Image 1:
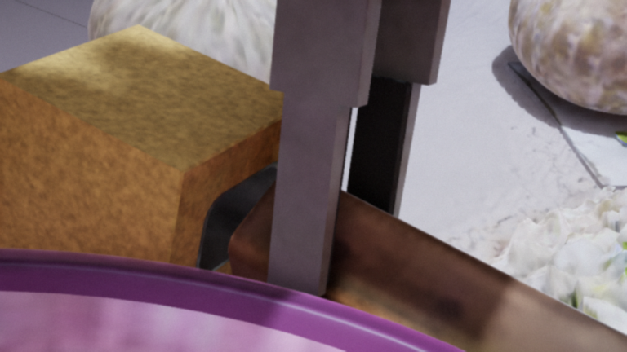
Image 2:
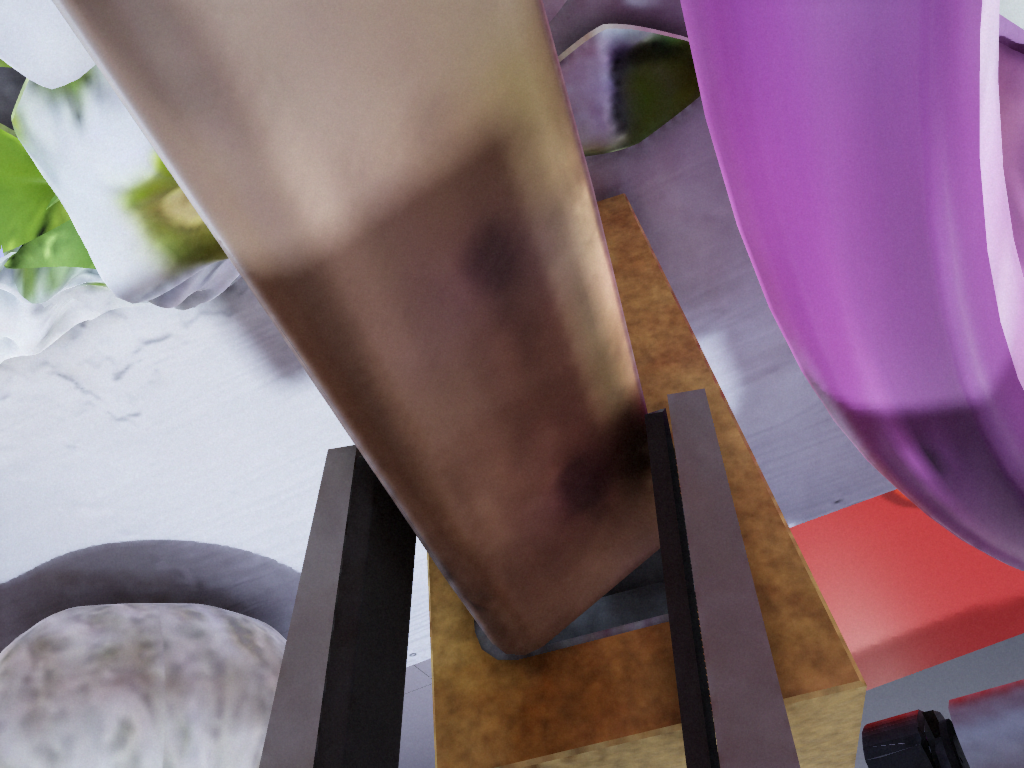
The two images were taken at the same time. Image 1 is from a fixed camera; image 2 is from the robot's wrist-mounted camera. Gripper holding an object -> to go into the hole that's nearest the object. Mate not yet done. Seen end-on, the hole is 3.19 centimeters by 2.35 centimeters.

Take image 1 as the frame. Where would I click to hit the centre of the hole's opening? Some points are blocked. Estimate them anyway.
(239, 219)
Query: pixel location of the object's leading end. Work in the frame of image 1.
(261, 222)
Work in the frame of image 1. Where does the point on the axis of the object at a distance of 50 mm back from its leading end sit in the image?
(430, 311)
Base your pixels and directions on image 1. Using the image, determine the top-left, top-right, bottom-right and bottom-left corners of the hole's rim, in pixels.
(210, 203), (280, 160), (264, 232), (196, 281)
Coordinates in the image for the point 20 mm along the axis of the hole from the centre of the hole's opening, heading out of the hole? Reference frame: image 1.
(303, 253)
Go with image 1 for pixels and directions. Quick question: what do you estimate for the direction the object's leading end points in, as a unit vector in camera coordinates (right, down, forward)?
[-0.84, -0.42, 0.34]
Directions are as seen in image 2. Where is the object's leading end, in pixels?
(557, 548)
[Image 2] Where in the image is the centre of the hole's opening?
(580, 559)
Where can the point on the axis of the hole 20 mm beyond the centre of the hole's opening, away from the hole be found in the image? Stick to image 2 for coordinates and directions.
(548, 482)
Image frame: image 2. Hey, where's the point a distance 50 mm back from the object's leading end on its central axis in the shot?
(432, 282)
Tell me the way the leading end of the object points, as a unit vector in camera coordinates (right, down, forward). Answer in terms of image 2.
[0.29, 0.69, 0.67]
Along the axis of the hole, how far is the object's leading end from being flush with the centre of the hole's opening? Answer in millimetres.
5.1 mm
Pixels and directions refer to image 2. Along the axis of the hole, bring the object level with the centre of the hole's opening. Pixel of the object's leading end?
(564, 566)
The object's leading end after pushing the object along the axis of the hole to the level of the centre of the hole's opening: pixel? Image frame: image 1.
(245, 214)
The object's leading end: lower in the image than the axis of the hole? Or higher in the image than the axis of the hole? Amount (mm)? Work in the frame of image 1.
Higher, 1.8 mm
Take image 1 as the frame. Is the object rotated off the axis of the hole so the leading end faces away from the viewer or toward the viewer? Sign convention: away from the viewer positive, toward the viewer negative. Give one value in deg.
-1.0
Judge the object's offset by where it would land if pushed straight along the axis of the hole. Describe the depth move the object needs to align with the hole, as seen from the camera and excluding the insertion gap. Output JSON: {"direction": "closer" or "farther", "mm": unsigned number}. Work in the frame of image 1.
{"direction": "closer", "mm": 1.8}
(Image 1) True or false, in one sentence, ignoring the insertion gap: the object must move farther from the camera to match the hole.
False, it must not move farther from the camera.
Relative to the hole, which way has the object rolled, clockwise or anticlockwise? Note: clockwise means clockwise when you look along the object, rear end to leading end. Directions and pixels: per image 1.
Anticlockwise
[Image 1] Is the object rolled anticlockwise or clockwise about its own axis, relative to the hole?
Anticlockwise
